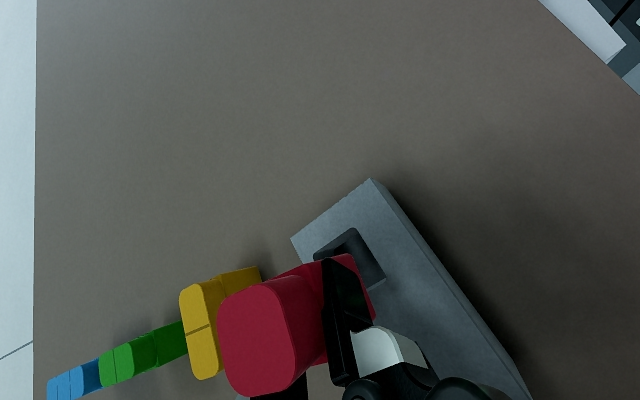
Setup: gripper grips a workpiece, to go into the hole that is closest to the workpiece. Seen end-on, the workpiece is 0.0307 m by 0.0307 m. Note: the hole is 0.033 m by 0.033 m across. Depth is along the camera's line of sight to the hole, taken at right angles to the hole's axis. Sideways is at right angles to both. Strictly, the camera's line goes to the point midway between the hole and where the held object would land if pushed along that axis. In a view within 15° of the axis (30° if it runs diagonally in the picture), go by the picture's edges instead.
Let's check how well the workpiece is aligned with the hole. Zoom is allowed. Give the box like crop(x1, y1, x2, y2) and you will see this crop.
crop(200, 170, 420, 390)
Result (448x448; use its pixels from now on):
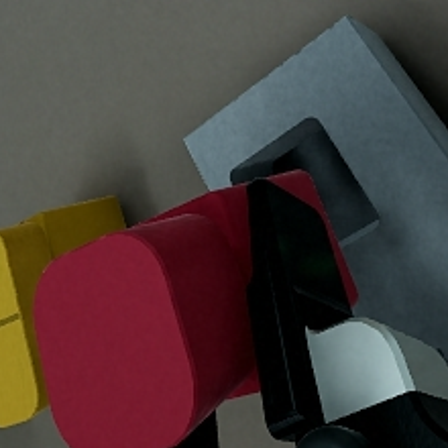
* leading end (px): [276, 252]
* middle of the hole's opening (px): [298, 196]
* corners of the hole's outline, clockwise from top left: [225, 173], [314, 112], [384, 223], [282, 281]
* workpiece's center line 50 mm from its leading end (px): [131, 332]
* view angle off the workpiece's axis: 28.1°
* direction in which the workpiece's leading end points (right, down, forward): [0.47, 0.12, 0.87]
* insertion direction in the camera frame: [0.46, 0.10, 0.88]
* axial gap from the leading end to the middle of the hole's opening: 19.4 mm
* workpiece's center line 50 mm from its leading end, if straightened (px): [134, 339]
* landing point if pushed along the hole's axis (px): [305, 234]
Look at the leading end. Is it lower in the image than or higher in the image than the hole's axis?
lower
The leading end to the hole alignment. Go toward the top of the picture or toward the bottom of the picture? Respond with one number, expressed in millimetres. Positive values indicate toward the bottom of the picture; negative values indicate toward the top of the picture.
-9.5
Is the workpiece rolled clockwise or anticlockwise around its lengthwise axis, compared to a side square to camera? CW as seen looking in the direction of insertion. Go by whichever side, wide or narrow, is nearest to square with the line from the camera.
clockwise
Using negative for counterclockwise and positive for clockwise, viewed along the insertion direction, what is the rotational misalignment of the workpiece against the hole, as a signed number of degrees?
+8.9°
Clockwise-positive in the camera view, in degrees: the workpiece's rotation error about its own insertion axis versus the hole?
8.9°
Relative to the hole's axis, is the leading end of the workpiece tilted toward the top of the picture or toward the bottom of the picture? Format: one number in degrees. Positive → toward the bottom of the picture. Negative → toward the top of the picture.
1.2
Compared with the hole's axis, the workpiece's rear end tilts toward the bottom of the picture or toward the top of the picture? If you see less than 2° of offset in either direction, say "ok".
ok
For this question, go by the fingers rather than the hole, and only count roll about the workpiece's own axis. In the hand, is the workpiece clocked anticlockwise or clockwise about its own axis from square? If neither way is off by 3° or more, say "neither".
clockwise
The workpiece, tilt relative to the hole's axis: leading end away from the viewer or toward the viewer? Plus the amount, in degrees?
toward, 0.2°
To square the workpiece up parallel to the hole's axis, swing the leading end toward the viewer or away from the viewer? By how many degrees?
away, 0.2°
